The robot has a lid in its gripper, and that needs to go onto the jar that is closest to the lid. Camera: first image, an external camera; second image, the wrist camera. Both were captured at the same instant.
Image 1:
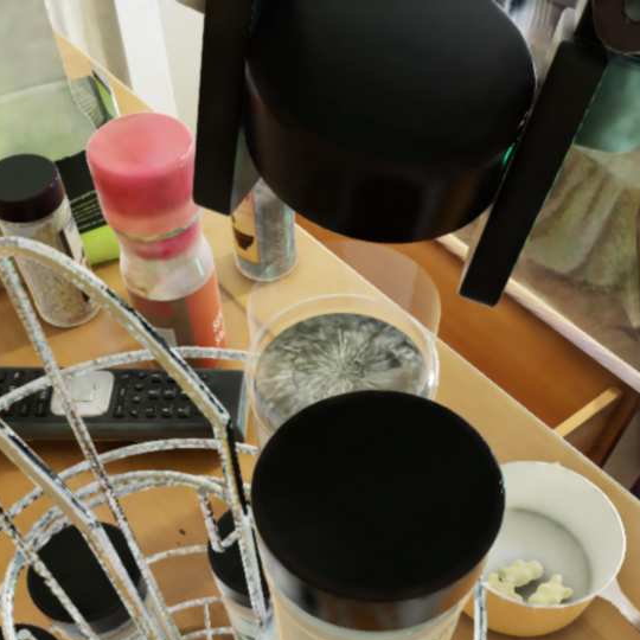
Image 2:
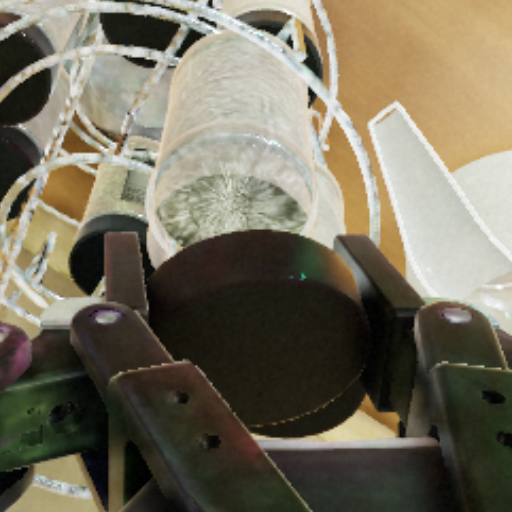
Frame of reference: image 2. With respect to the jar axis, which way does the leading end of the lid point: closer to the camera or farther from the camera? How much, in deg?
closer, 7 deg
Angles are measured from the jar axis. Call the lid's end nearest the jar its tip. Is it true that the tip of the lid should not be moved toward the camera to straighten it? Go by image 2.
Yes
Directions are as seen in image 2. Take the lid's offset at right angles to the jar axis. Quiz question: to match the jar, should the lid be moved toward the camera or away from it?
Away from it
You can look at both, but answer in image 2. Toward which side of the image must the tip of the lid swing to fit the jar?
Right
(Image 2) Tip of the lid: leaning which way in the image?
Left
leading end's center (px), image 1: (378, 136)
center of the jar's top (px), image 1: (341, 359)
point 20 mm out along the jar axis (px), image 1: (343, 282)
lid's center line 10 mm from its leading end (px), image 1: (391, 75)
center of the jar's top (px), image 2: (231, 212)
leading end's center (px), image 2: (245, 311)
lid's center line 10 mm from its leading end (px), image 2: (252, 349)
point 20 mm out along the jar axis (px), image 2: (228, 259)
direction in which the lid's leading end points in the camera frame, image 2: [-0.03, -0.66, 0.75]
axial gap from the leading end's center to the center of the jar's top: 44.8 mm
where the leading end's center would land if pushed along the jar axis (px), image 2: (248, 194)
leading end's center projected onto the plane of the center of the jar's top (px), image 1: (364, 343)
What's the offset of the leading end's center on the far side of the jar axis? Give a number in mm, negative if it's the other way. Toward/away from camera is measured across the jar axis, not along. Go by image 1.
4.8
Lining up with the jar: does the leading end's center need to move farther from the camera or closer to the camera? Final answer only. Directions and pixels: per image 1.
closer
